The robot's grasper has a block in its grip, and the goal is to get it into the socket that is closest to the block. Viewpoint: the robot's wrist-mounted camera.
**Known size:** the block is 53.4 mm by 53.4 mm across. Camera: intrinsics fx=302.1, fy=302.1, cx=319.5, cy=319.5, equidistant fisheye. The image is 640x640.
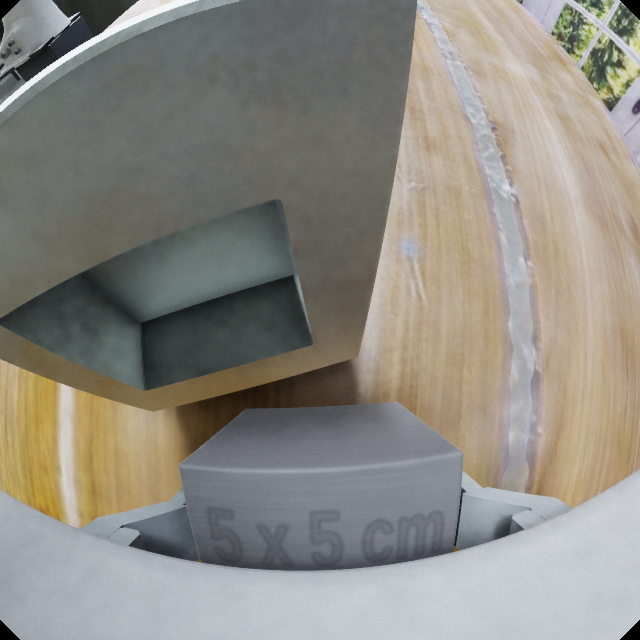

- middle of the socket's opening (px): [177, 337]
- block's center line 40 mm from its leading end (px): [327, 549]
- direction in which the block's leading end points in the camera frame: [-0.05, -1.00, 0.08]
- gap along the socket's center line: 24.2 mm
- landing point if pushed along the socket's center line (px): [296, 342]
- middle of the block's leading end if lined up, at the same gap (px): [193, 449]
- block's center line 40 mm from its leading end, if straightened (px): [364, 566]
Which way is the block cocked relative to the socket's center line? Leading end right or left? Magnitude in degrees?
right, 9 degrees
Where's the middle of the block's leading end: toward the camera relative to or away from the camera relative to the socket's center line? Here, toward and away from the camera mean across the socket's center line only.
away
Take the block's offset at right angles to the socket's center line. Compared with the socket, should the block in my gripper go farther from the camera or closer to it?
It should go closer to the camera.
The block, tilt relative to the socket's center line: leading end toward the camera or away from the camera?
toward
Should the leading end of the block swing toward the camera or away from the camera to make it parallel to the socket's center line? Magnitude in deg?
away, 22 degrees
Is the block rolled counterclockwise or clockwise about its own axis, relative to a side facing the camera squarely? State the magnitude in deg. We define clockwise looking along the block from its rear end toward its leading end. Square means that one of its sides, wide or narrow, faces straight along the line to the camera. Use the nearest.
counterclockwise, 1 degree
